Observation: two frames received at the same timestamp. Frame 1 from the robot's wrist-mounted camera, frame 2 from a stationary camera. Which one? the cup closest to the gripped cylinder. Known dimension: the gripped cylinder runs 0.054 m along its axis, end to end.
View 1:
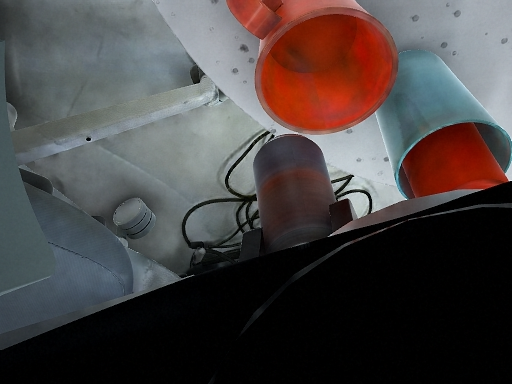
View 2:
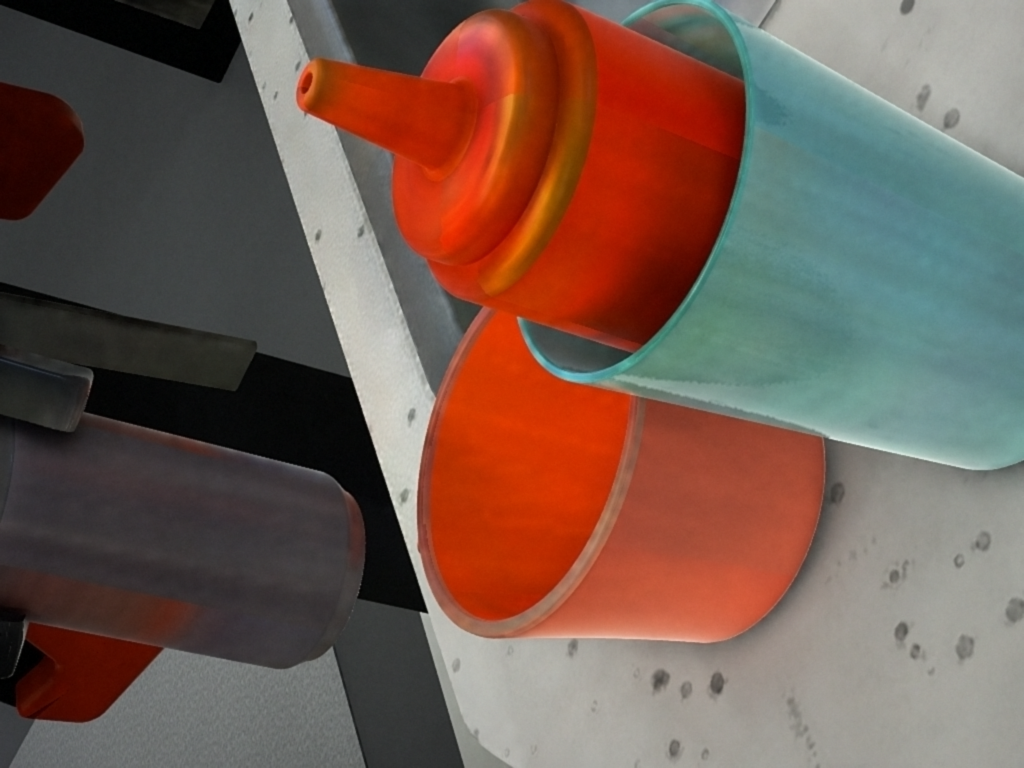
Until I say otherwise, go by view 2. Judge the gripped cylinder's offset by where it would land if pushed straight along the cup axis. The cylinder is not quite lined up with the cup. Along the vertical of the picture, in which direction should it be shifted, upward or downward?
Upward

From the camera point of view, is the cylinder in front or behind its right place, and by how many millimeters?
In front, 5.8 mm
